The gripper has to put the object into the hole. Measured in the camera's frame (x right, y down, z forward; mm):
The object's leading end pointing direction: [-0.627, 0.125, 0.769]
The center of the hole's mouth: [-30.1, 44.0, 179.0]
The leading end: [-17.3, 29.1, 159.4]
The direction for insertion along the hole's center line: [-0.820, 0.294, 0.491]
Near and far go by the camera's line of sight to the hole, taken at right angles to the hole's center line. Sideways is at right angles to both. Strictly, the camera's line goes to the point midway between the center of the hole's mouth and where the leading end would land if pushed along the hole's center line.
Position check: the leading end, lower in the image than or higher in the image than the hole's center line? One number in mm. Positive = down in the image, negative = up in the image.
-7.8

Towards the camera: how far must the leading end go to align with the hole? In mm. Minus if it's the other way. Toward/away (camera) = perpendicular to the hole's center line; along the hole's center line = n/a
-10.4

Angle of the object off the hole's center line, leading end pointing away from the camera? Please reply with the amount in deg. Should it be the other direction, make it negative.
20

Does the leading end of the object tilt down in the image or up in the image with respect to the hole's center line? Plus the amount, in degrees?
9° up
